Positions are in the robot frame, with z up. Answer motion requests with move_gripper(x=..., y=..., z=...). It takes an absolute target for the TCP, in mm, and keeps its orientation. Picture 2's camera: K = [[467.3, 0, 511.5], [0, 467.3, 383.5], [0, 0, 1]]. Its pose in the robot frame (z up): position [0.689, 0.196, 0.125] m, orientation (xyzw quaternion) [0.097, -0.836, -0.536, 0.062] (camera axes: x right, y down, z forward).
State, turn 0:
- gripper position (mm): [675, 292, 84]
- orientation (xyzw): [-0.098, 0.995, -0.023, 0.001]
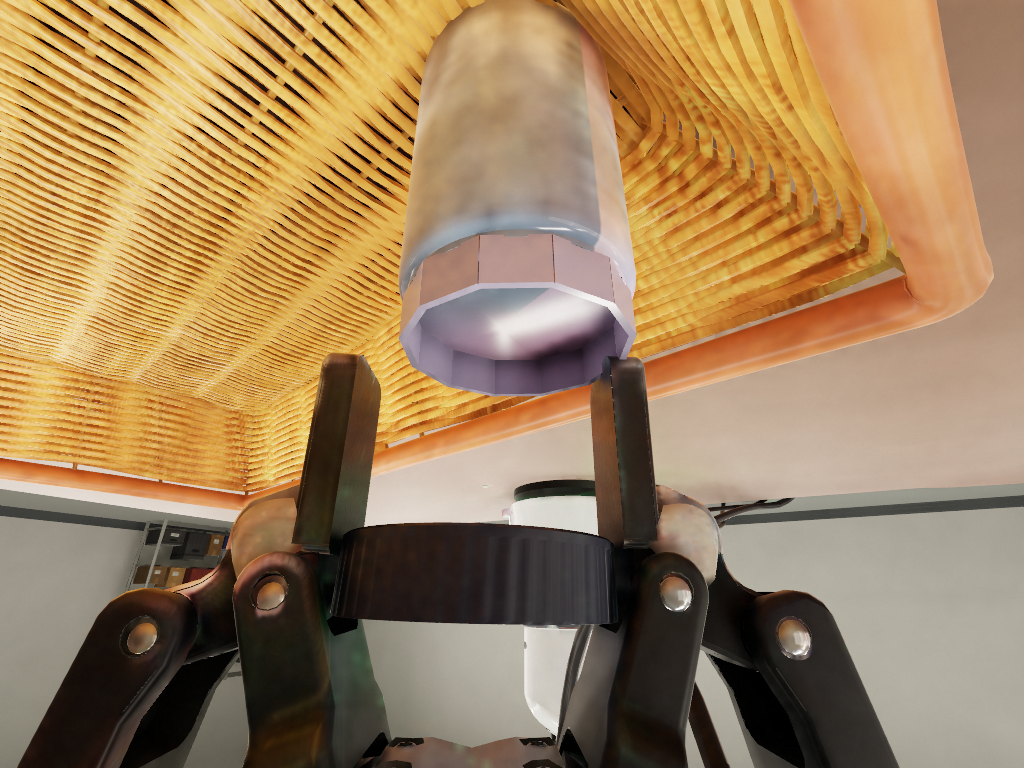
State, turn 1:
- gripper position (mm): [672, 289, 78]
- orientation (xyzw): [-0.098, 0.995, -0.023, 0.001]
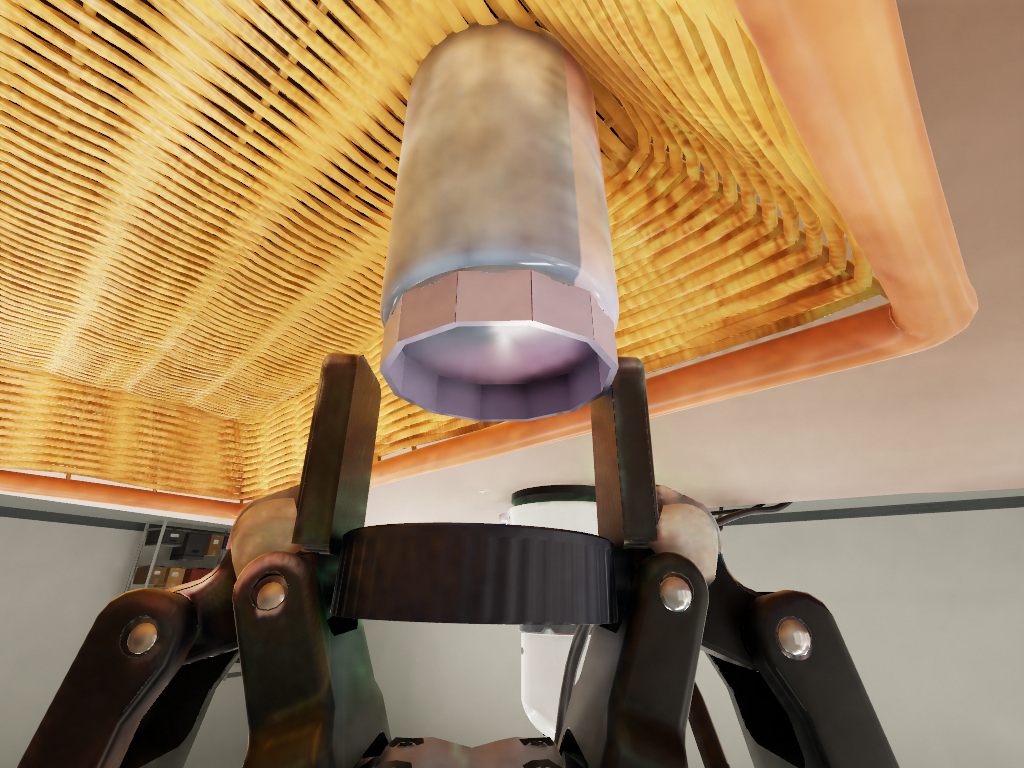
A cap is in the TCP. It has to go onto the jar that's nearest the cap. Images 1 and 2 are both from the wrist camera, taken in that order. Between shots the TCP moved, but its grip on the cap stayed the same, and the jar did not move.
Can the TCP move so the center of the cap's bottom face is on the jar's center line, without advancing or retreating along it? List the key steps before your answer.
Now at [672, 289, 78]
Move by [-1, -15, 0]
x: 672 - 1 = 671
y: 289 - 15 = 274
z: 78 + 0 = 78
Final answer: move_gripper(x=671, y=274, z=78)
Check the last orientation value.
[-0.098, 0.995, -0.023, 0.001]
